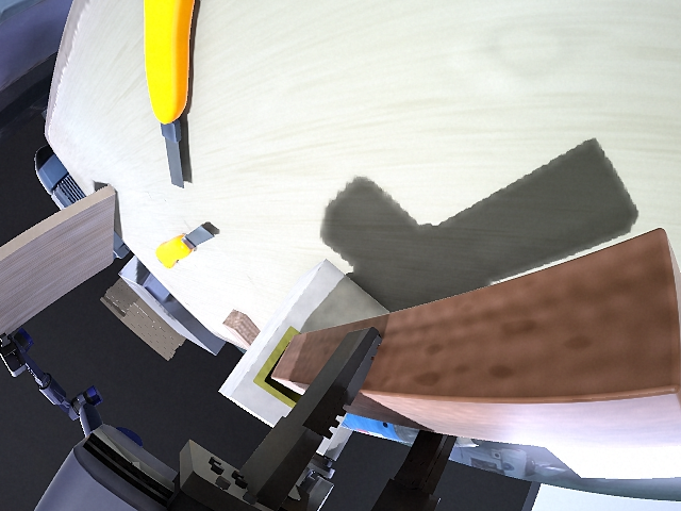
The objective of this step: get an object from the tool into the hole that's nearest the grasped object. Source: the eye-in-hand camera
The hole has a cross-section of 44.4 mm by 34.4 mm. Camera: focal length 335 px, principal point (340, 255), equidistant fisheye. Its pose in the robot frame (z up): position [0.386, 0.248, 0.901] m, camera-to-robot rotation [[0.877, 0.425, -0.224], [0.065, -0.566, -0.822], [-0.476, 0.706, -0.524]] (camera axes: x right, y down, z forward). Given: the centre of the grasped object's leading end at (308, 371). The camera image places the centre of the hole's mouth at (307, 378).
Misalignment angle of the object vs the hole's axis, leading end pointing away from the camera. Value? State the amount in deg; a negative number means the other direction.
+1
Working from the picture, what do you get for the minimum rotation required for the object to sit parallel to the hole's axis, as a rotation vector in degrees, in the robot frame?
[-1, 1, 0]
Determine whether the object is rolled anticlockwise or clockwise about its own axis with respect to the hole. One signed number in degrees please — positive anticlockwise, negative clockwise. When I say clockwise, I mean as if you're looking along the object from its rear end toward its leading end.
+5
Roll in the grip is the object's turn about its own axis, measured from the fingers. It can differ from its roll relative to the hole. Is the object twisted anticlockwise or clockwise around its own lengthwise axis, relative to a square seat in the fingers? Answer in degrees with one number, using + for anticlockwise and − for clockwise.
+6
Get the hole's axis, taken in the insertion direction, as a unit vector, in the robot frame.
[-0.46, -0.89, 0.00]
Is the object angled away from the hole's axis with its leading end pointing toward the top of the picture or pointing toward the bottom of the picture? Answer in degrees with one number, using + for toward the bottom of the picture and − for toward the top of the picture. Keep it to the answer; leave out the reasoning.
-1
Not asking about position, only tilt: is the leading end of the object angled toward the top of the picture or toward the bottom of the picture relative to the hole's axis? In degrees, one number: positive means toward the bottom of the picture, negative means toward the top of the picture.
-1
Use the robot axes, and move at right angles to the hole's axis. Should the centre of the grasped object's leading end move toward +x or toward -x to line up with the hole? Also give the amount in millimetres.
2.2 mm +x
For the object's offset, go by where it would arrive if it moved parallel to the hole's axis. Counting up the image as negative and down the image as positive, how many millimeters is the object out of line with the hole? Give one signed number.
-4.1 mm
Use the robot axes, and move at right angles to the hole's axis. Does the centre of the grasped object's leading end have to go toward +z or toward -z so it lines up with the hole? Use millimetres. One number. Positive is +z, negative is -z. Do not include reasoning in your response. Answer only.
+3.2
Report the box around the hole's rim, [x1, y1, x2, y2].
[263, 335, 346, 418]
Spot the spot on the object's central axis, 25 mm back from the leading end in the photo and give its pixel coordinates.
(325, 372)
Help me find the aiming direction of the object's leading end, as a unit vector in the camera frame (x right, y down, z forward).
[-0.45, 0.28, 0.85]
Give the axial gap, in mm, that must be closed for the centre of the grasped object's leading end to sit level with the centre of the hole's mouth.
3.3 mm
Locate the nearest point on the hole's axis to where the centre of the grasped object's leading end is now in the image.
(309, 378)
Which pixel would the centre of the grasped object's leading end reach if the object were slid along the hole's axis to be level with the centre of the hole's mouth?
(306, 371)
